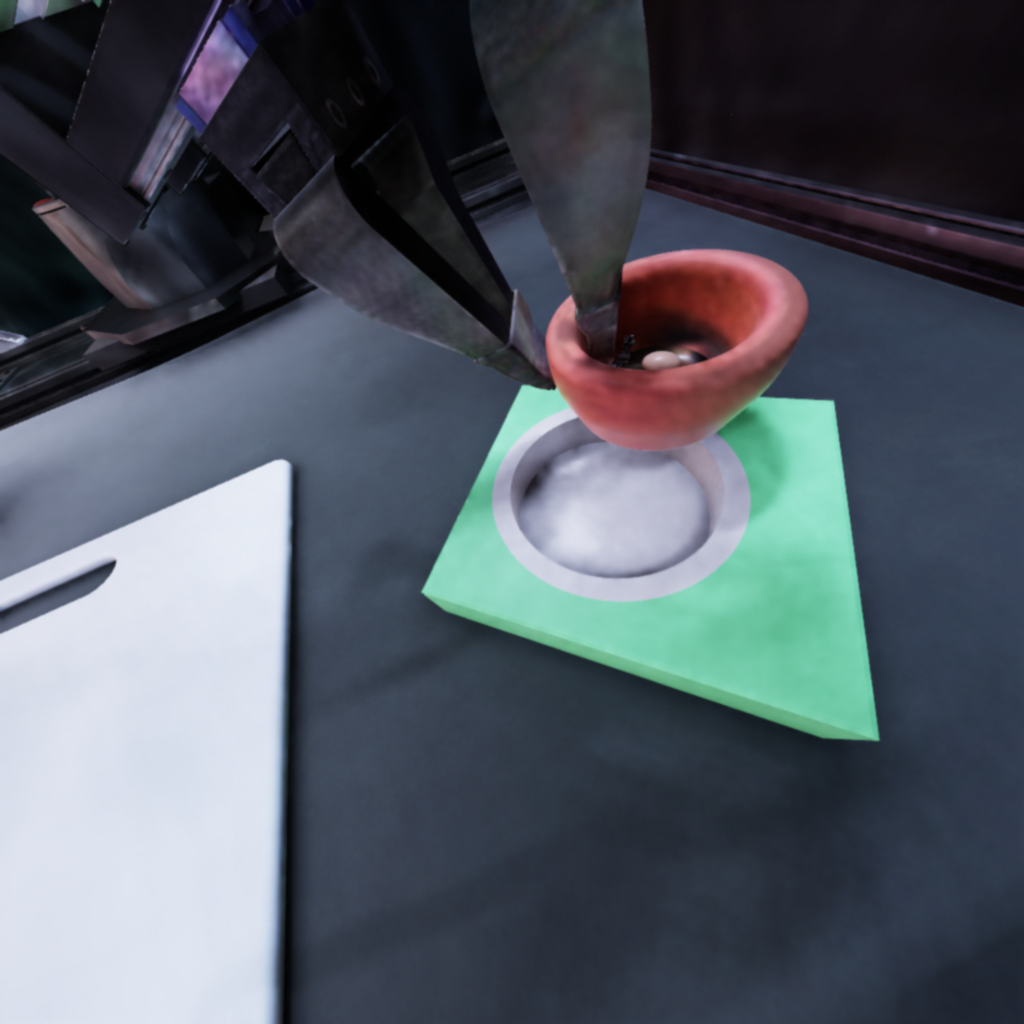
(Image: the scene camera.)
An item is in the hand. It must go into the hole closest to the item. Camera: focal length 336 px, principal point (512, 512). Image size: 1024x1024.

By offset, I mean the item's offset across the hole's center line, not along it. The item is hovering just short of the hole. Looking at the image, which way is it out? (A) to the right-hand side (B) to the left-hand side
A
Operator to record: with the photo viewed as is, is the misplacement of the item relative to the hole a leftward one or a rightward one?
Rightward
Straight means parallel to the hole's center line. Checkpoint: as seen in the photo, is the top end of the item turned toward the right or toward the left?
left
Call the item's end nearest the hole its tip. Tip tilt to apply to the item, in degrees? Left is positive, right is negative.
+3°
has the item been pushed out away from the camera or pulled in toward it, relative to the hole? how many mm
pushed out away from the camera, 32.9 mm
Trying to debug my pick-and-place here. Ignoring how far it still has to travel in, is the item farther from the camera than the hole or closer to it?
Farther
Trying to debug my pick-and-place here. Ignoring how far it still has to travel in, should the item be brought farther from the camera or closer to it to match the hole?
Closer
